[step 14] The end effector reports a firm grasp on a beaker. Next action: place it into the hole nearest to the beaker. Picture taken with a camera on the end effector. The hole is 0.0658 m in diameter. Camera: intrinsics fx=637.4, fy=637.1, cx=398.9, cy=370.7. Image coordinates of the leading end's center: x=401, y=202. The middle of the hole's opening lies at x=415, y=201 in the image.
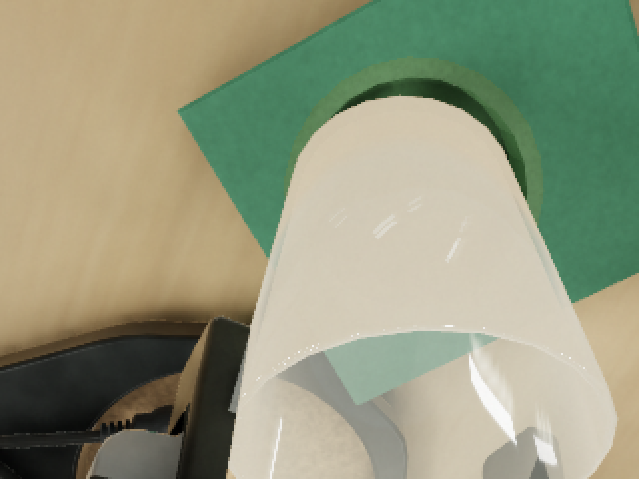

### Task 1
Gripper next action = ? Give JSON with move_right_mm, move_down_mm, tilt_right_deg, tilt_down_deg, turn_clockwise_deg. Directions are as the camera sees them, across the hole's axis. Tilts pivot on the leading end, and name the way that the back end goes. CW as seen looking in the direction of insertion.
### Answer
{"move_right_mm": 5.4, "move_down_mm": 2.7, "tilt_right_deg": 3, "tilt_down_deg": -24, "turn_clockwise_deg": 0}
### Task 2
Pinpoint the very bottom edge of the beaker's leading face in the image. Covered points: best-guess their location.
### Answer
x=399, y=284
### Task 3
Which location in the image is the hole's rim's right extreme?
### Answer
x=527, y=199
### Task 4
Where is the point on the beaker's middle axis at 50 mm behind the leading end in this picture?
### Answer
x=411, y=339
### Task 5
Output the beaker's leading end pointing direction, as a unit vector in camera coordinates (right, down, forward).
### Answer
[-0.04, -0.77, 0.63]
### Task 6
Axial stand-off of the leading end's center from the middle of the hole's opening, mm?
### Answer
Unclear from nearly end-on: about 0 to 18 mm. A look from the side would help.
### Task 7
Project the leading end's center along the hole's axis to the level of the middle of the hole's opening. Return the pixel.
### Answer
x=397, y=192
